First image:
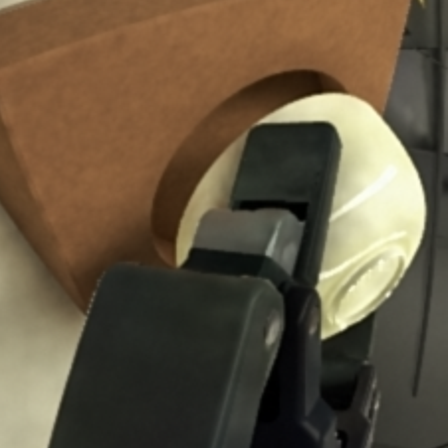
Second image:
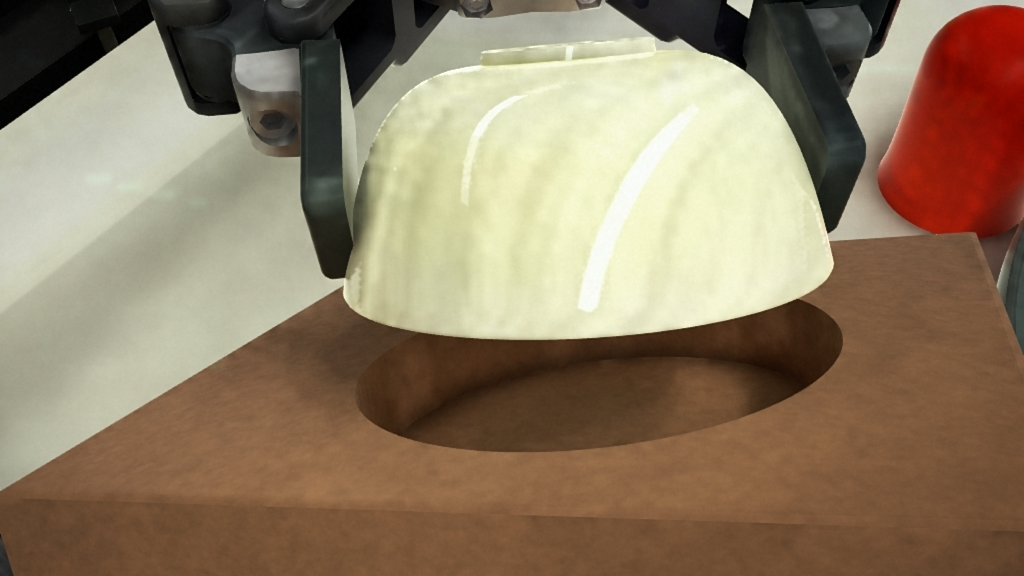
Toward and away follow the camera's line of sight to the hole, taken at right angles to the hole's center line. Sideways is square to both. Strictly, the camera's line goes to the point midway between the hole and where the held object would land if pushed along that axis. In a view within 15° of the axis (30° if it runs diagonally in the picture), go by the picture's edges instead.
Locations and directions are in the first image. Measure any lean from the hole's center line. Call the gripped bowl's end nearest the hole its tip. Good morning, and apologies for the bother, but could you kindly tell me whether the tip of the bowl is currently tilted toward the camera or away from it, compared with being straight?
Away
